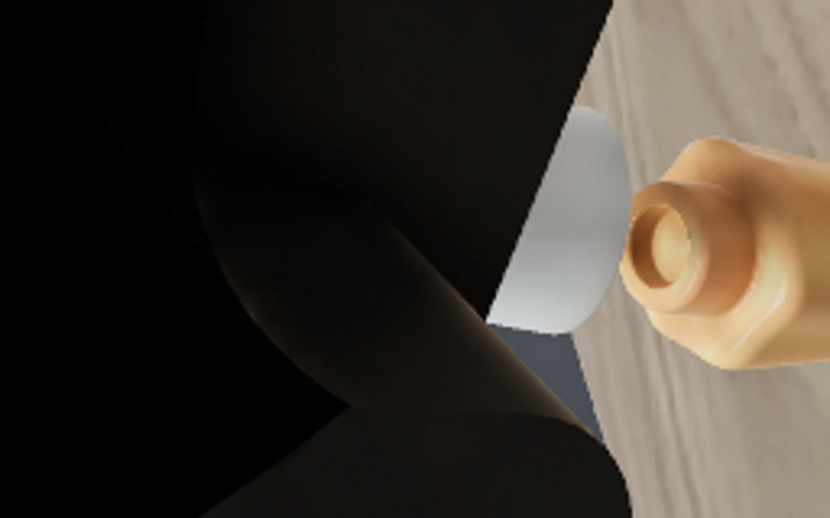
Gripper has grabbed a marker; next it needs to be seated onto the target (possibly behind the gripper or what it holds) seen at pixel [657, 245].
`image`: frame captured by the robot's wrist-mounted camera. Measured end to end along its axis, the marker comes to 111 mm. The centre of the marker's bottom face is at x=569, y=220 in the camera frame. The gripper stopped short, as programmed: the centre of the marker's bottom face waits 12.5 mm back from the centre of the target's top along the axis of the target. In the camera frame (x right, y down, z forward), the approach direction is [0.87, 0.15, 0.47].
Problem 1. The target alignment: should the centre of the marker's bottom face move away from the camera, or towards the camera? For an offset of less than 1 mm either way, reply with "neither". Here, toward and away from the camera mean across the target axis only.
Away
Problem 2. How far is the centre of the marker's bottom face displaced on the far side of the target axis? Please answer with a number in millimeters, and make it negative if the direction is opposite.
-3.5
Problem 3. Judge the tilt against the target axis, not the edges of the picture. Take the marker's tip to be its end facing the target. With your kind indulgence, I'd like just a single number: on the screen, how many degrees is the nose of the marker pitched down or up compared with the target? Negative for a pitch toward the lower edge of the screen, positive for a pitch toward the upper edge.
-6°
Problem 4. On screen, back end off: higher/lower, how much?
Higher, 6°
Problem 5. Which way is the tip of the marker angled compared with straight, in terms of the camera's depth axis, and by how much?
Toward the camera, 10°
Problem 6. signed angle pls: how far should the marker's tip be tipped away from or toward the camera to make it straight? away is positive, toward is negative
+10°
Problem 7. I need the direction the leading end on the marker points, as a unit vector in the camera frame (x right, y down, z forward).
[0.93, 0.23, 0.30]
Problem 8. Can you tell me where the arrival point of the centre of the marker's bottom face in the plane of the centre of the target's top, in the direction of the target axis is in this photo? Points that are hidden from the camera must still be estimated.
x=689, y=230
